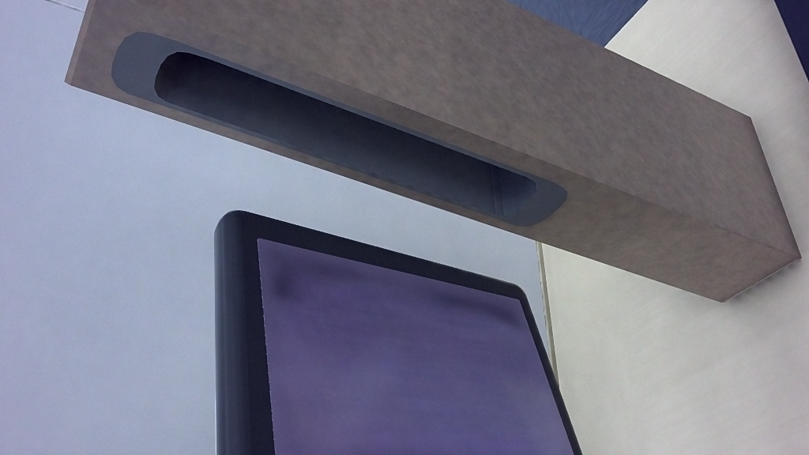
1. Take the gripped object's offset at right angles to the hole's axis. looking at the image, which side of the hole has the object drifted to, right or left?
right

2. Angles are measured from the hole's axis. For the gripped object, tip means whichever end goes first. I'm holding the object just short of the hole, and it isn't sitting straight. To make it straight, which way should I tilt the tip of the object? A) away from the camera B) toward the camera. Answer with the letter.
B

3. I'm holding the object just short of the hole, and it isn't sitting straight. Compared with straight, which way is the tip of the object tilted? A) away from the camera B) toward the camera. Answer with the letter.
A

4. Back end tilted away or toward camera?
toward

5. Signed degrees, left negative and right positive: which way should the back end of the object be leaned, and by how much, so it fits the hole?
-9°

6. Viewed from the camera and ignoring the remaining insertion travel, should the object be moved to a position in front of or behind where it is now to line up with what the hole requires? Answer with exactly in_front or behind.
in_front

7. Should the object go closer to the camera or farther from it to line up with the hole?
Closer

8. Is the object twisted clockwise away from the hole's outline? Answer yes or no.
Yes

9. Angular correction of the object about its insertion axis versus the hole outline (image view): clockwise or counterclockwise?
counterclockwise

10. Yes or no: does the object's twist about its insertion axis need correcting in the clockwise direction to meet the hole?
No
